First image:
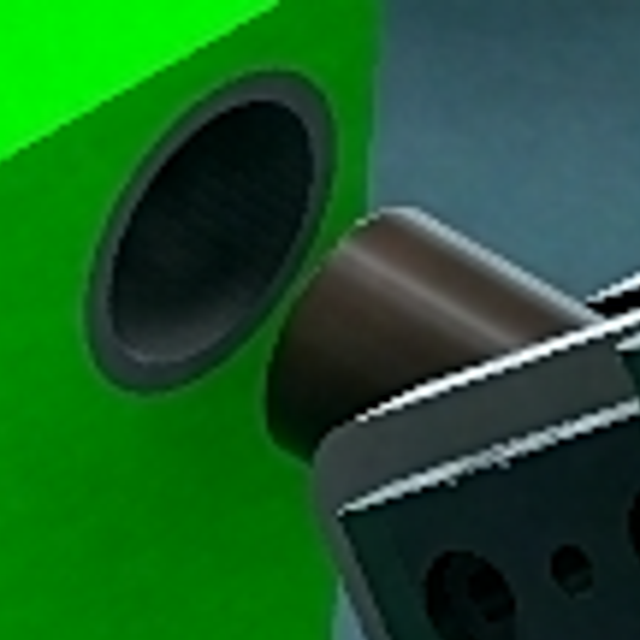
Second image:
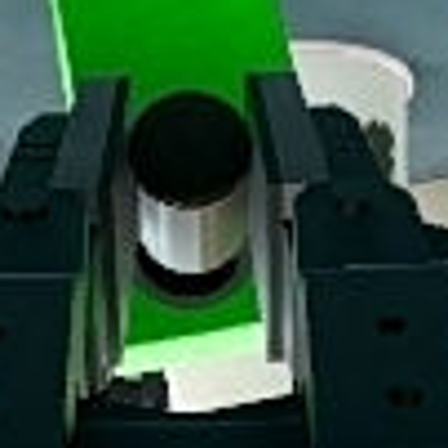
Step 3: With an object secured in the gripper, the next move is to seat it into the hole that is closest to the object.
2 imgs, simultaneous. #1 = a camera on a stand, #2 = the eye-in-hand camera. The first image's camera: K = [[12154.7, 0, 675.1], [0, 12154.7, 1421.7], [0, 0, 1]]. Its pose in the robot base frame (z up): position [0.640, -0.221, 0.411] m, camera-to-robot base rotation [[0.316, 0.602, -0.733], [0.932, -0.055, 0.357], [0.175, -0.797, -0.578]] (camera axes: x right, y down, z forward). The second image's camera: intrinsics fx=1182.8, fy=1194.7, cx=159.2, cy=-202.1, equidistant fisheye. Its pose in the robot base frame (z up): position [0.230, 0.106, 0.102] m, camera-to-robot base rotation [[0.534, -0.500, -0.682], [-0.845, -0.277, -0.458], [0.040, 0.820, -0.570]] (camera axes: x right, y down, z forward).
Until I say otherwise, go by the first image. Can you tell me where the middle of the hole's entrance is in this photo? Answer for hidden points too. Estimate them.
(211, 232)

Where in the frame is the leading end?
(348, 330)

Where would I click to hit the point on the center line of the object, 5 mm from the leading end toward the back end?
(417, 368)

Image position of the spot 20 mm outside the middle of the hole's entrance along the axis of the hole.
(467, 392)

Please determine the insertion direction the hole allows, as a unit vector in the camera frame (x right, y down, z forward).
[-0.74, -0.50, 0.46]

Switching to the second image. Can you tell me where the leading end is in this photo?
(192, 220)

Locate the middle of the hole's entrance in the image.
(189, 243)

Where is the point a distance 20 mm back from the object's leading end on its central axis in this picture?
(191, 180)

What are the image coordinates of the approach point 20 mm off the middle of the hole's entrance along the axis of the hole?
(198, 209)

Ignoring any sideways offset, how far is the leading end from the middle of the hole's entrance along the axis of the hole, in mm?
10.8 mm

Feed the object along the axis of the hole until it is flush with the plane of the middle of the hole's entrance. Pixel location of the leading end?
(187, 238)

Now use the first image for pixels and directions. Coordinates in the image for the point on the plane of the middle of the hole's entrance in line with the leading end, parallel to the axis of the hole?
(211, 244)

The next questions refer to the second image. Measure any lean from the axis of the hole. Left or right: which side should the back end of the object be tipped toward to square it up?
Right

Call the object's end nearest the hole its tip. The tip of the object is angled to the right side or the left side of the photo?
It is angled to the right side.

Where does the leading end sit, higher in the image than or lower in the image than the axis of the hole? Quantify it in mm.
0.8 mm higher

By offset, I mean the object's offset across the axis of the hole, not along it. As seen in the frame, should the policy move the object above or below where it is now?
Below

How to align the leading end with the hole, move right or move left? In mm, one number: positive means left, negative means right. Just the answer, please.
-0.2

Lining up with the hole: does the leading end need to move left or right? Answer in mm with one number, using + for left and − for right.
-0.2

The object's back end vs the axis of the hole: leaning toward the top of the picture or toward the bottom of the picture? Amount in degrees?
0.1° up
